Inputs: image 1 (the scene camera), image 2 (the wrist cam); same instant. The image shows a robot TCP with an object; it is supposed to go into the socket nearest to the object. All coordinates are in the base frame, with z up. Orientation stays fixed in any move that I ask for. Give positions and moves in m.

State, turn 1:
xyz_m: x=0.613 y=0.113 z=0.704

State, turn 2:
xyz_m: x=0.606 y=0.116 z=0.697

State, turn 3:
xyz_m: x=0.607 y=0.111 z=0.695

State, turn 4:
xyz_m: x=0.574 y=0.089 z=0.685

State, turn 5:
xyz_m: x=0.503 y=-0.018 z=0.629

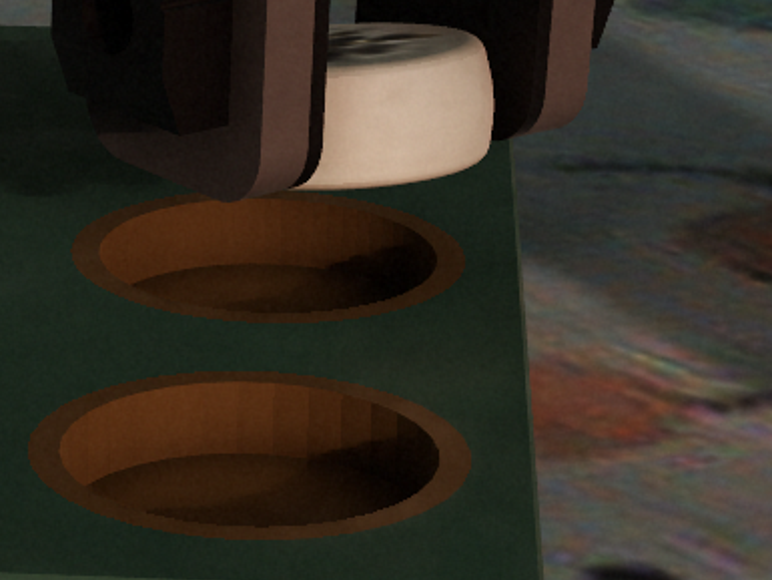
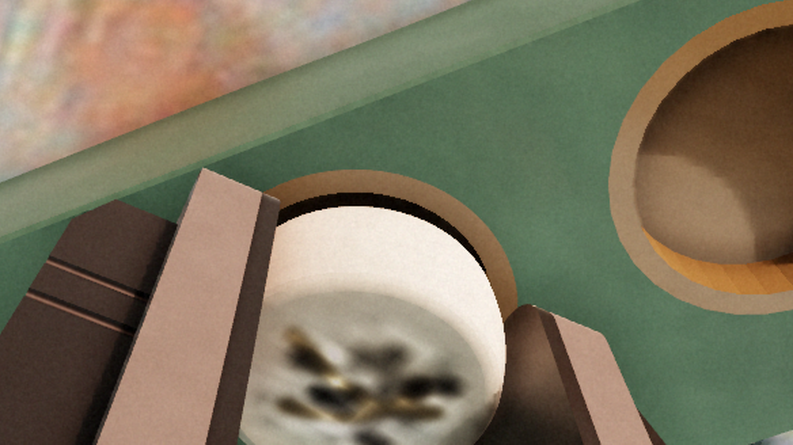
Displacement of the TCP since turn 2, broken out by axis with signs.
x=-0.103 y=-0.134 z=-0.068

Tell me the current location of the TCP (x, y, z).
x=0.503 y=-0.018 z=0.629
